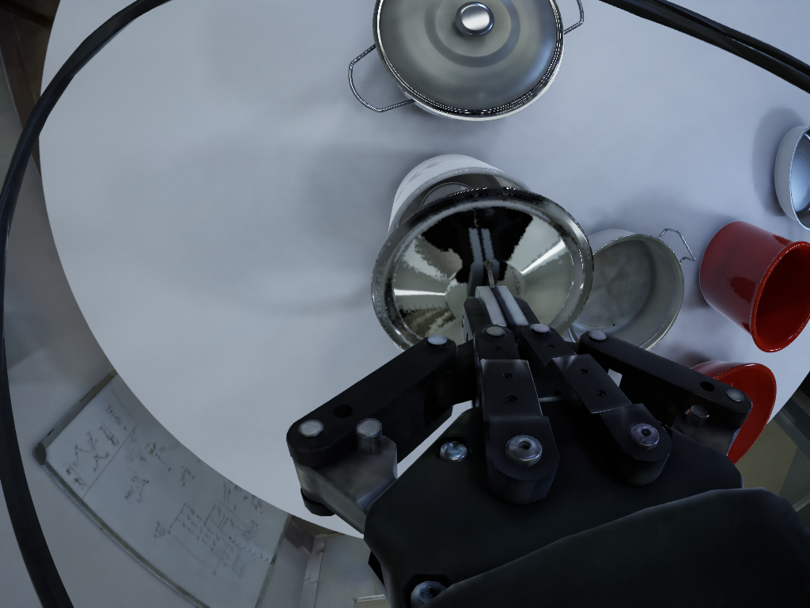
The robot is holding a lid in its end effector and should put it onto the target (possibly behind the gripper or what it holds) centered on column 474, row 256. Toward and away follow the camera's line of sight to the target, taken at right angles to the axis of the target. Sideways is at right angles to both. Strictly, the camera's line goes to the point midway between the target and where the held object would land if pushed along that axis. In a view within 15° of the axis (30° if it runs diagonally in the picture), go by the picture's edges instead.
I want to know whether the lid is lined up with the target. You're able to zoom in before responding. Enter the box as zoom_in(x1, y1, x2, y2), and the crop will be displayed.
zoom_in(320, 90, 650, 420)
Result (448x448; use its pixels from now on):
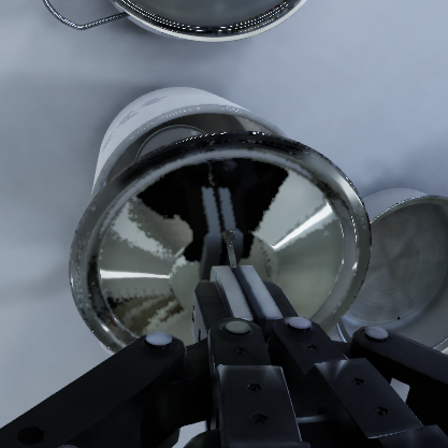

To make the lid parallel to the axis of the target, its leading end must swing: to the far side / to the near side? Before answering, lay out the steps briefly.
If it were straight, the lid would be seen about 25° from end-on
It's seen about 39° from end-on
Its back end leans 39 - 25 = 14° to the far side, so its leading end points to the near side
Final answer: Far side

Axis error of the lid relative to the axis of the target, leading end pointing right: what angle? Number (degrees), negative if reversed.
+7

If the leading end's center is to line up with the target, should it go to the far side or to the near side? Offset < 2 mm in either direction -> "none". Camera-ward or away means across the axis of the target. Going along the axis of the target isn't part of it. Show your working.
Leading end at (223, 270), target at (209, 225)
Gap along the axis ≈ 11.7 mm
Pushed straight on, it lands at (218, 257)
Its miss has a component of 32.5 px to the far side
Scale that way ≈ 2.75 px/mm
Offset = 32.5 / 2.75 = 11.8 mm
Final answer: Near side

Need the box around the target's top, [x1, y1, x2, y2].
[88, 104, 323, 331]

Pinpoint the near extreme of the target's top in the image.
(155, 116)

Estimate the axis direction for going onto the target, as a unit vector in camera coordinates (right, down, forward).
[0.01, -0.41, 0.91]

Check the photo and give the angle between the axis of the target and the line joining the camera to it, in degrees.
20

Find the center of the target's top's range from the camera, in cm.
18.5 cm
